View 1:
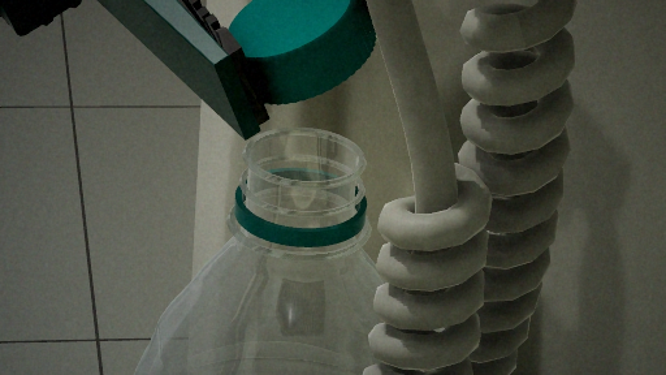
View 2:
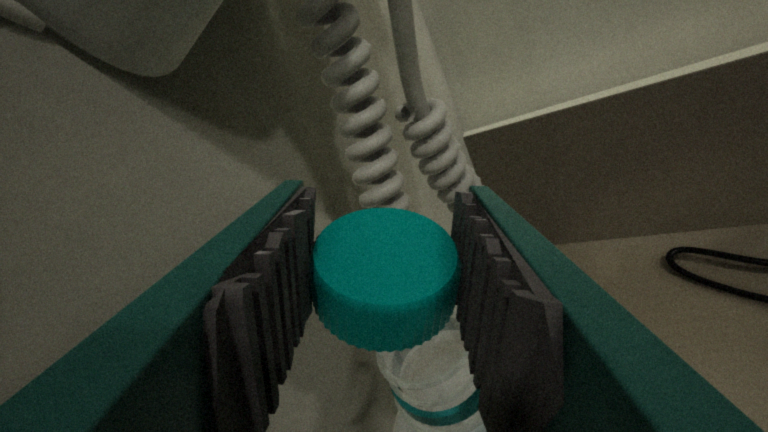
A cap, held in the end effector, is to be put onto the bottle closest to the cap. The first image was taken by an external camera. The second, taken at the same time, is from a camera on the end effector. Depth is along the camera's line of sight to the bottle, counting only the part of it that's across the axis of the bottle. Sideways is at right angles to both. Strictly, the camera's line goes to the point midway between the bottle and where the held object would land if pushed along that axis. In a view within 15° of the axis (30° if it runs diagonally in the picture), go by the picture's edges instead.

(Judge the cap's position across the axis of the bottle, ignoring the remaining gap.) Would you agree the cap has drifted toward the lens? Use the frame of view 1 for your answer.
No
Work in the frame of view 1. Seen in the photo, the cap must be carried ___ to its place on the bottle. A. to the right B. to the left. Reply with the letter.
A
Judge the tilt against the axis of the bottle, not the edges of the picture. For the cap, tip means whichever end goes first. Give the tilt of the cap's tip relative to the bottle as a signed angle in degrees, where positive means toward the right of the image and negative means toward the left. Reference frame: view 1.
+26°
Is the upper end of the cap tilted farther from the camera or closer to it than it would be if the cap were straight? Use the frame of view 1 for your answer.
closer
